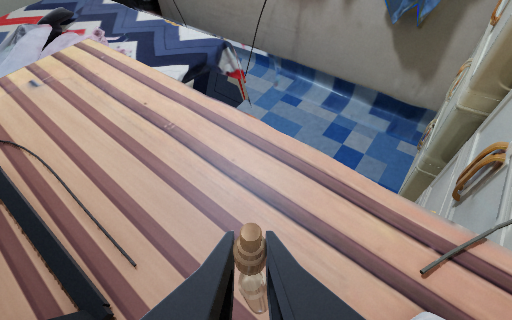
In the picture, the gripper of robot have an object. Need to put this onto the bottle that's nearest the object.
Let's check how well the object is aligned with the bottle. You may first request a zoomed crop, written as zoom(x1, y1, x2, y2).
zoom(210, 220, 310, 320)
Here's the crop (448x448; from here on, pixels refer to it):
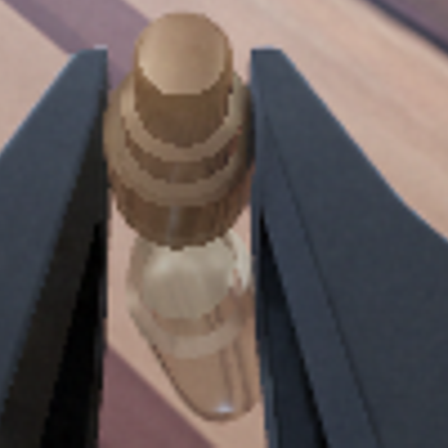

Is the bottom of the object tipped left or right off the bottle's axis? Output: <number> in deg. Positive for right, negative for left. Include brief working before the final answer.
Bottom at (181, 173)
20 mm back along its center line: (182, 96)
If it were straight, that would be at (160, 103)
The difference has a component of 21.0 px right
At about 11.88 px/mm, that's 21.0 / 11.88 = 1.8 mm
Its tail end leans asin(1.8 / 20) = 5° that way, so its bottom points left
So: -5

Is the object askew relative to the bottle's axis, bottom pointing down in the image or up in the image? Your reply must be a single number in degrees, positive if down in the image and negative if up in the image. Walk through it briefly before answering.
Bottom at (181, 173)
20 mm back along its center line: (182, 96)
If it were straight, that would be at (160, 103)
The difference has a component of 6.7 px up in the image
At about 11.84 px/mm, that's 6.7 / 11.84 = 0.6 mm
Its tail end leans asin(0.6 / 20) = 2° that way, so its bottom points down in the image
So: +2

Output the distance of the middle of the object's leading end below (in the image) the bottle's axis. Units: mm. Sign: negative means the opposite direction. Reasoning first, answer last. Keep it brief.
Bottom at (181, 173), bottle at (182, 260)
Gap along the axis ≈ 5.7 mm
Pushed straight on, it lands at (186, 189)
Its miss has a component of 70.5 px up in the image
Scale that way ≈ 10.6 px/mm
Offset = 70.5 / 10.6 = 6.7 mm
So: -6.7

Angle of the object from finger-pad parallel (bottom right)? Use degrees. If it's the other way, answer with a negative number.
0

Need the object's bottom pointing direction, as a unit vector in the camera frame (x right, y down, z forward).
[-0.02, 0.62, 0.78]

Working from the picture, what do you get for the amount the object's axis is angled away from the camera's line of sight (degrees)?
17°

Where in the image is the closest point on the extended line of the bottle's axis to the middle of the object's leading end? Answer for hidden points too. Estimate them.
(177, 246)
